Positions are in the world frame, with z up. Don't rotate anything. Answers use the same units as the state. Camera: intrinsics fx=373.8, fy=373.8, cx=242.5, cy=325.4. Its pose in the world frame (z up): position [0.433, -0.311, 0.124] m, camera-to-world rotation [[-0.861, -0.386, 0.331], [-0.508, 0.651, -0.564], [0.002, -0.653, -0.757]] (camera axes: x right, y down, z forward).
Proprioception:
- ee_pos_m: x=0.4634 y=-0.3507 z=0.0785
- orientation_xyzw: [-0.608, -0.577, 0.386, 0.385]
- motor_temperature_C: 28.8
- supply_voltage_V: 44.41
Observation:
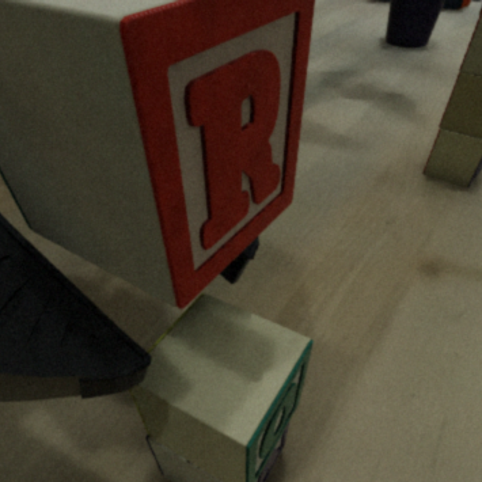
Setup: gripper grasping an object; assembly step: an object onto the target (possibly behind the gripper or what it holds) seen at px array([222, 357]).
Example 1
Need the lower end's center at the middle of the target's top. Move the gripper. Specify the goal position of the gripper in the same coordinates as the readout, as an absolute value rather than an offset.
x=0.4539 y=-0.3501 z=0.0475
